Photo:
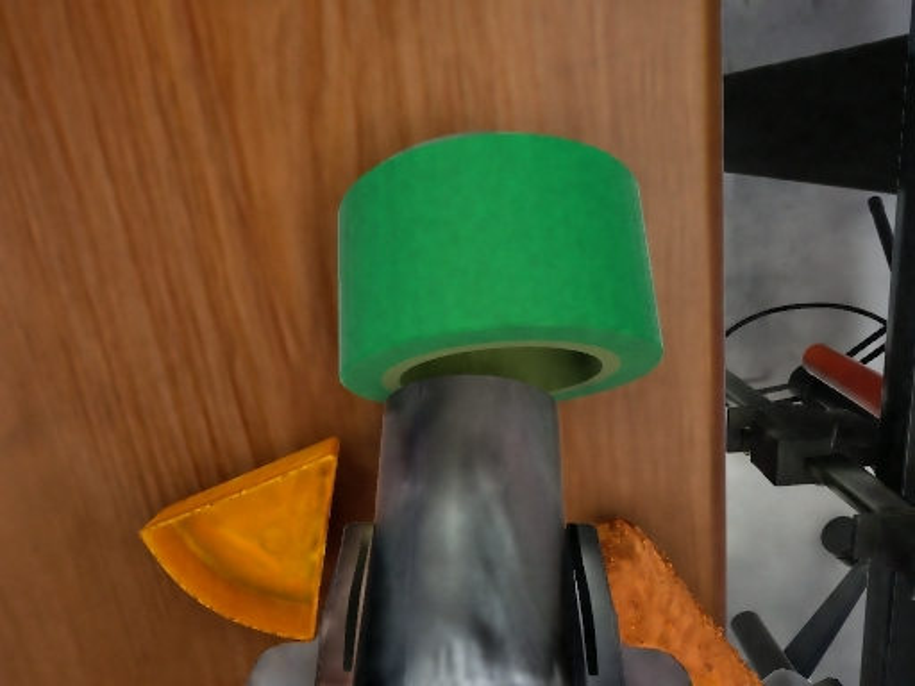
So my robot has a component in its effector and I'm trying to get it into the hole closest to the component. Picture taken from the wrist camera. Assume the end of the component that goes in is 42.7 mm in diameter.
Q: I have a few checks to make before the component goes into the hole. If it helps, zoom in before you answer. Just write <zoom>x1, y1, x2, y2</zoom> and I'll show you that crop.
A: <zoom>310, 196, 800, 686</zoom>
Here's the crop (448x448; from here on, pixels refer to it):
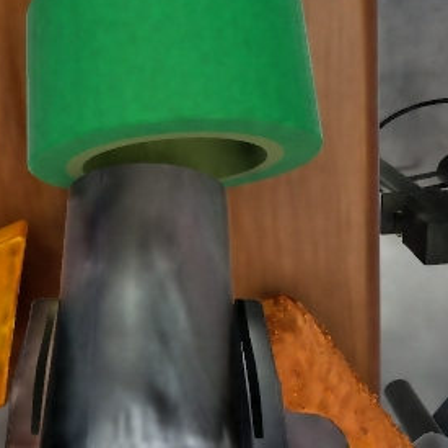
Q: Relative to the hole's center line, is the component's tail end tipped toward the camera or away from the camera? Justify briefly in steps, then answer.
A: If it were straight, the component would be seen about 79° from end-on
It's seen about 68° from end-on
Its tail end leans 79 - 68 = 11° toward the camera, so its leading end points away from the camera
So: toward
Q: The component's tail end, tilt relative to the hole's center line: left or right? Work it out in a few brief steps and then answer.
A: Leading end at (147, 197)
50 mm back along its center line: (144, 398)
If it were straight, that would be at (160, 398)
The difference has a component of 15.0 px left
At about 4.19 px/mm, that's 15.0 / 4.19 = 3.6 mm
Its tail end leans asin(3.6 / 50) = 4° that way, so its leading end points right
So: left
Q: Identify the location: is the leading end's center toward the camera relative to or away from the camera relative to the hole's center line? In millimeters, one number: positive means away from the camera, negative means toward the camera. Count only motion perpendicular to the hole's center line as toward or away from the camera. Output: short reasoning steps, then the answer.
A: Leading end at (147, 197), hole at (174, 164)
Gap along the axis ≈ 5.6 mm
Pushed straight in, it lands at (146, 176)
Its miss has a component of 10.0 px away from the camera
Scale that way ≈ 0.9 px/mm
Offset = 10.0 / 0.9 = 11.1 mm
So: 11.1
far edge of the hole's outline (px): (173, 184)
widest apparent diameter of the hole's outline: 185 px
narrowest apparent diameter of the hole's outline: 46 px
